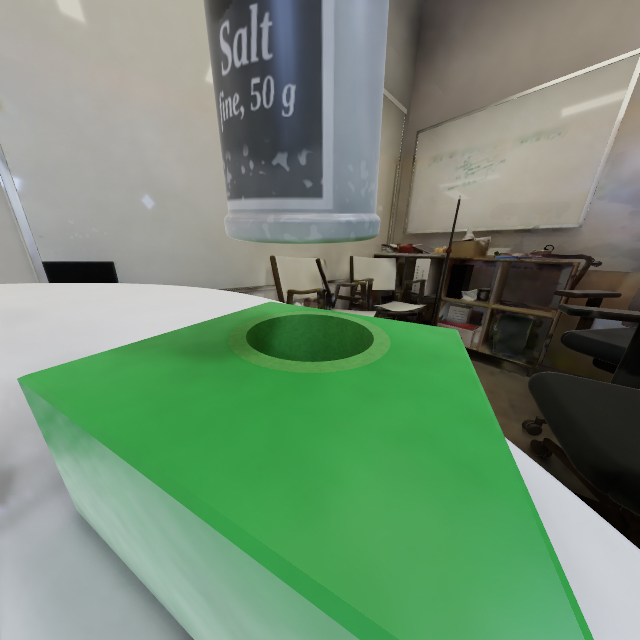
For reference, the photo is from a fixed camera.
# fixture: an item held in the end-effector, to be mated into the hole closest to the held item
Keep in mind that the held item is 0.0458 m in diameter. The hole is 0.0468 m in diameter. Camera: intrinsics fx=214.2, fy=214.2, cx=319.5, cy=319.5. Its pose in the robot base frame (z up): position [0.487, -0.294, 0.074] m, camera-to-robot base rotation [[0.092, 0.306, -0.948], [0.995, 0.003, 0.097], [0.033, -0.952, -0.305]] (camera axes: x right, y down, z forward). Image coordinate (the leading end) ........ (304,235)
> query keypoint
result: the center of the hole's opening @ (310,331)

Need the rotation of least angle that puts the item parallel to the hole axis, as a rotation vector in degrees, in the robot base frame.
[-2, -8, 0]

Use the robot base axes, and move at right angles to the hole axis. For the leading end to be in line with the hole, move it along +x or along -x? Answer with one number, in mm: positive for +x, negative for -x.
-3.1

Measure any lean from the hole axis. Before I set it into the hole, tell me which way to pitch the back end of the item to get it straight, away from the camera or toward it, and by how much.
Away from the camera by 8.5°

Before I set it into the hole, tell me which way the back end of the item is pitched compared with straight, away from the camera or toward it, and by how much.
Toward the camera by 8.5°

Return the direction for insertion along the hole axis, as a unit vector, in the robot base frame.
[0.00, 0.00, -1.00]

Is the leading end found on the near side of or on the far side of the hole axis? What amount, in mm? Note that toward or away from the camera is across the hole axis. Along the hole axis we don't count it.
3.2 mm to the near side

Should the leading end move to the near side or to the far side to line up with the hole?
Far side

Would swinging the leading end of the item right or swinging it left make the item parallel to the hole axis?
Left

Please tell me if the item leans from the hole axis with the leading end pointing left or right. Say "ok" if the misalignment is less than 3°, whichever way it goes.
ok
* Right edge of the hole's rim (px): (371,332)
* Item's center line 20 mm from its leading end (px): (302,157)
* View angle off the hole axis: 69.1°

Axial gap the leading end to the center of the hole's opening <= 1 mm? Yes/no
No
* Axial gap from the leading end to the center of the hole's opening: 33.8 mm
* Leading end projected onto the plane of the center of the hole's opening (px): (303,334)
